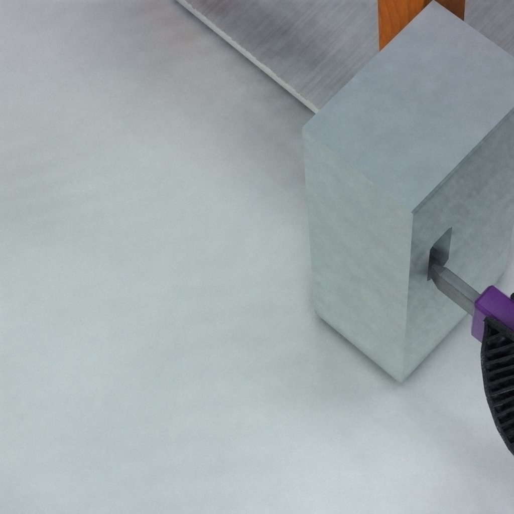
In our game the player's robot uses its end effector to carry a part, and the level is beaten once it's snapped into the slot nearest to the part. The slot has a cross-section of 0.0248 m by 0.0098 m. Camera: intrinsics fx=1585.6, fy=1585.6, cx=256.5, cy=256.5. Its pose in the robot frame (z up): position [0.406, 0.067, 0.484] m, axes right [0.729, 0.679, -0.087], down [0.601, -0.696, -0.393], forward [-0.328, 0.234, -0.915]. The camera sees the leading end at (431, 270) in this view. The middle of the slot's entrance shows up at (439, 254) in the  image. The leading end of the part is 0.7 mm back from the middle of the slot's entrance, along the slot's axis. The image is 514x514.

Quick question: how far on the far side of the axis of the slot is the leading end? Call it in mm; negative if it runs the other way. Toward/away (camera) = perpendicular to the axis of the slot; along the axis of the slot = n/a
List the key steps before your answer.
Leading end at (431, 270), slot at (439, 254)
Gap along the axis ≈ 0.7 mm
Pushed straight in, it lands at (429, 268)
Its miss has a component of 1.3 px away from the camera
Scale that way ≈ 0.84 px/mm
Offset = 1.3 / 0.84 = 1.5 mm
=> 1.5
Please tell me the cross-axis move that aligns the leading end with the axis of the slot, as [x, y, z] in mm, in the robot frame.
[0.0, 4.2, 3.0]
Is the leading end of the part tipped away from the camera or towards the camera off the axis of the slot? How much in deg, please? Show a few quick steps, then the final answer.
Leading end at (431, 270)
20 mm back along its center line: (484, 312)
If it were straight, that would be at (485, 312)
The difference has a component of 0.0 px towards the camera
At about 0.7 px/mm, that's 0.0 / 0.7 = 0.0 mm
Its tail end leans asin(0.0 / 20) = 0° that way
=> 0°
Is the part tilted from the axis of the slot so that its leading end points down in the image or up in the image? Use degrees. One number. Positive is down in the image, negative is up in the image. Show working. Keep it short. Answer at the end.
Leading end at (431, 270)
20 mm back along its center line: (484, 312)
If it were straight, that would be at (485, 312)
The difference has a component of 0.1 px down in the image
At about 3.48 px/mm, that's 0.1 / 3.48 = 0.0 mm
Its tail end leans asin(0.0 / 20) = 0° that way
=> 0
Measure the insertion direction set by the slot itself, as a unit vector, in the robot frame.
[-1.00, 0.00, 0.00]
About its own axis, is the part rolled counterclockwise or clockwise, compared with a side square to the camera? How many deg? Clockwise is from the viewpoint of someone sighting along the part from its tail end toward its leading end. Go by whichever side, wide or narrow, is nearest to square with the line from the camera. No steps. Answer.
19° clockwise
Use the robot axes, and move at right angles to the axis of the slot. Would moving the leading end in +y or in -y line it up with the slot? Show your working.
Move down in the image ≈ -4.9 mm, along [0.00, -0.95, -0.32]
Move away from the camera ≈ -1.5 mm, along [0.00, 0.32, -0.95]
y: -4.9 × -0.95 + -1.5 × 0.32 = 4.2 mm
=> +y
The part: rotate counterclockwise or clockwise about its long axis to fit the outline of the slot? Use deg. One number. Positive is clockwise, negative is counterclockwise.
1
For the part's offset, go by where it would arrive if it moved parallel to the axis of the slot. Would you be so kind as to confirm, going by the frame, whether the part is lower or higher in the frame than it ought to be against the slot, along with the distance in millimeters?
Lower, 4.9 mm
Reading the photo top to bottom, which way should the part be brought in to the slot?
Toward the top
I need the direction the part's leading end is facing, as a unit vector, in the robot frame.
[-1.00, 0.00, 0.00]
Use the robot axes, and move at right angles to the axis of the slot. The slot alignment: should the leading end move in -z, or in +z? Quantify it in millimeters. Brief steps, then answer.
Move down in the image ≈ -4.9 mm, along [0.00, -0.95, -0.32]
Move away from the camera ≈ -1.5 mm, along [0.00, 0.32, -0.95]
z: -4.9 × -0.32 + -1.5 × -0.95 = 3.0 mm
=> 3.0 mm +z
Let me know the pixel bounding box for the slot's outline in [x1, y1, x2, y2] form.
[426, 224, 452, 283]
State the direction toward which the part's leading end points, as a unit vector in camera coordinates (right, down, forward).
[-0.73, -0.60, 0.33]
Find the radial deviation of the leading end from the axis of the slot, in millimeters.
5.1
